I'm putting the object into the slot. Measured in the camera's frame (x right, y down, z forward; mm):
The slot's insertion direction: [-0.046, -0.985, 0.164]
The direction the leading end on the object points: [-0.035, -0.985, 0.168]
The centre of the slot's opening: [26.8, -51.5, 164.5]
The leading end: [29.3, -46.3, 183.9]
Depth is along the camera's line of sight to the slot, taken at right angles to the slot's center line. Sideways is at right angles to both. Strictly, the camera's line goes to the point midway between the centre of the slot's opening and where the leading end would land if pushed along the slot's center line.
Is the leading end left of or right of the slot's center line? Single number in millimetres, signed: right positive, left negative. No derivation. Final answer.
-1

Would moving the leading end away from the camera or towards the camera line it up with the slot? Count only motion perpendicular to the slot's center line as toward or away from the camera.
towards

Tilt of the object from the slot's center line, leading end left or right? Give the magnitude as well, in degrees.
right, 1°
